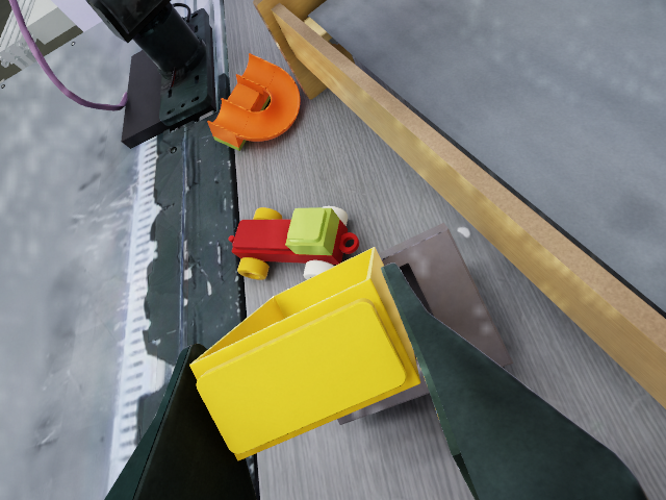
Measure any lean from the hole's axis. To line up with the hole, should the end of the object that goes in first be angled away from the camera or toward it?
toward

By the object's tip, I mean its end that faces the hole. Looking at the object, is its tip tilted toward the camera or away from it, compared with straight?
away

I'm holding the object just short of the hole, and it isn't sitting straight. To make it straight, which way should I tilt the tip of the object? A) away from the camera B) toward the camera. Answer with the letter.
B

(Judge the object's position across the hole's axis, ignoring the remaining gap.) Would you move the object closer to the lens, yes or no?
No

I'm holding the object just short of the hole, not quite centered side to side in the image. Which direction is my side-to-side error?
Leftward.
